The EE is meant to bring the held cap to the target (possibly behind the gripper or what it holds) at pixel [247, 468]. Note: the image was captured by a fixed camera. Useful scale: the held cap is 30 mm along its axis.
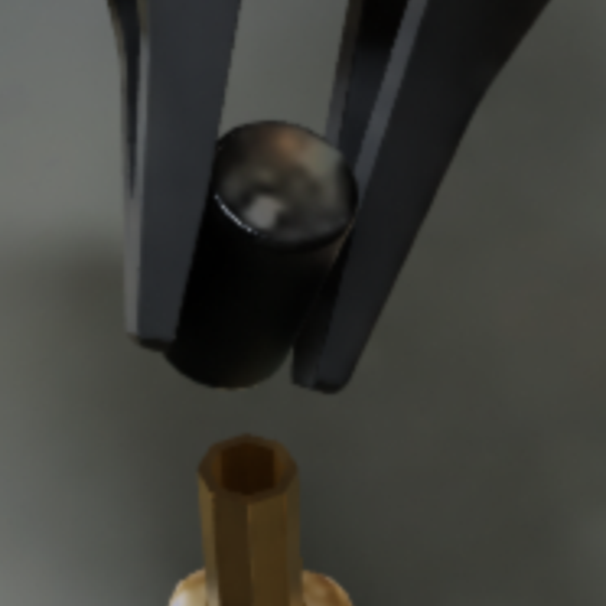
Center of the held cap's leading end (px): (219, 330)
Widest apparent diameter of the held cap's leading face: 144 px
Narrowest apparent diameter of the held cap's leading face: 120 px
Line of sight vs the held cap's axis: 33 degrees
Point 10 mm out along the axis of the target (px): (244, 407)
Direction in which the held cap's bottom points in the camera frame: [-0.10, 0.56, 0.82]
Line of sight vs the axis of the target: 46 degrees
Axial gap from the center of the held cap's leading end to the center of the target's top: 25.3 mm
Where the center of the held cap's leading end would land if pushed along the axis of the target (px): (230, 493)
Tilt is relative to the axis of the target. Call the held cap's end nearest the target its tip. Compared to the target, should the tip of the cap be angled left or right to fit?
Right.
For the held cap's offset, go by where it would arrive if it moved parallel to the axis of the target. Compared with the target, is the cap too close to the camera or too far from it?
Too close
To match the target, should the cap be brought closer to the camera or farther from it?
Farther
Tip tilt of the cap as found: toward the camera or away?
As found, the tip is tilted 19° away from the camera.
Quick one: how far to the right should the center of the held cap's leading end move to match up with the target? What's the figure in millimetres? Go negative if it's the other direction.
2.2
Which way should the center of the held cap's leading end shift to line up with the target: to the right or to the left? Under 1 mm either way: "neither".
Right
